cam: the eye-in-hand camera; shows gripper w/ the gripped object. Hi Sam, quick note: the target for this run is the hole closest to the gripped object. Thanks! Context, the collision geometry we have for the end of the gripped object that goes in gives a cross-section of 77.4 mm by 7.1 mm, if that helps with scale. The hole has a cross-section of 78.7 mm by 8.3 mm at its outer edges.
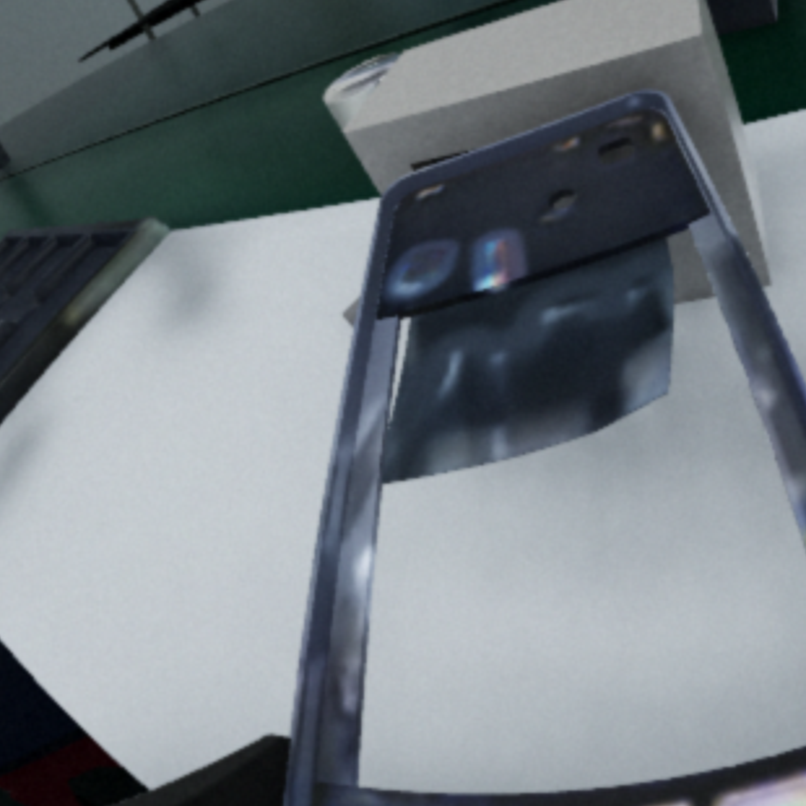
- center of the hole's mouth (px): [534, 148]
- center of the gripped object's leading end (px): [522, 144]
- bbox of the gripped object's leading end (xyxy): [397, 86, 652, 195]
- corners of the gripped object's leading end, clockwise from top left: [397, 176], [644, 86], [652, 108], [408, 195]
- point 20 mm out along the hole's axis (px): [519, 193]
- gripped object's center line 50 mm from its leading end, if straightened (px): [471, 287]
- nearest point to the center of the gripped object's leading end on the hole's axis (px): [526, 171]
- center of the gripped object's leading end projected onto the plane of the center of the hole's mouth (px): [530, 121]
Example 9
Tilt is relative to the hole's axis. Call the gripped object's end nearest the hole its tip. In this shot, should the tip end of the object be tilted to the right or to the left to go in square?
It should be tilted to the right.
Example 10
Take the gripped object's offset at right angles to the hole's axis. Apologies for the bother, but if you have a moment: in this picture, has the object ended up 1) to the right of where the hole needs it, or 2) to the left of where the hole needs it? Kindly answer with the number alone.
2
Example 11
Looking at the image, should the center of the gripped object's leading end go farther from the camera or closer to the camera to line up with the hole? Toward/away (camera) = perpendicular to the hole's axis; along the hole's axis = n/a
farther
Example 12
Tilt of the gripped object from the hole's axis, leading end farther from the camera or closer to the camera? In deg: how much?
farther, 6.3°
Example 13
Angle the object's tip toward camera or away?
toward
